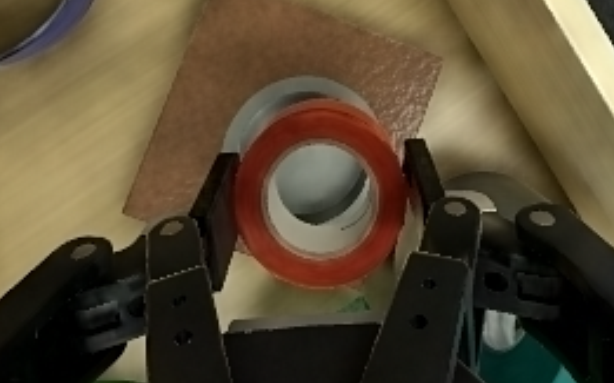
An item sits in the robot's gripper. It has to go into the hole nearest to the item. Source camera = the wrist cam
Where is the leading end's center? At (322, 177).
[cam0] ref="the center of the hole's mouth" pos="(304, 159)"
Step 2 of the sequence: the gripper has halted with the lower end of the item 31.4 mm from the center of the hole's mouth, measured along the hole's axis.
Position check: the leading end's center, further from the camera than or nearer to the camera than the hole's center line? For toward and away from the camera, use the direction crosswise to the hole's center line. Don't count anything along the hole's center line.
nearer

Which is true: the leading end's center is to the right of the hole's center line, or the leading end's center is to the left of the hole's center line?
right

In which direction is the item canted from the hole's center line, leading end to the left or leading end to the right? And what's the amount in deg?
right, 7 deg

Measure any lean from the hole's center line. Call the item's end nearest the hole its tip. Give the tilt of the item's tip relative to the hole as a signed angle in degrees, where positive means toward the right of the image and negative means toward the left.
+7°

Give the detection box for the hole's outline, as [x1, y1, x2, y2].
[236, 91, 370, 226]

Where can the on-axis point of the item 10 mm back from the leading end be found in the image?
(321, 187)

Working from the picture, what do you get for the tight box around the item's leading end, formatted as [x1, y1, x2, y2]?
[245, 99, 399, 256]

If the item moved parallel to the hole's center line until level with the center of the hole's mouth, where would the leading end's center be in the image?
(315, 149)

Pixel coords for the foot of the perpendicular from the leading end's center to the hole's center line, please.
(309, 188)

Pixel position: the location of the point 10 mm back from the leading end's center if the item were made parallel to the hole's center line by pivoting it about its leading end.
(325, 188)
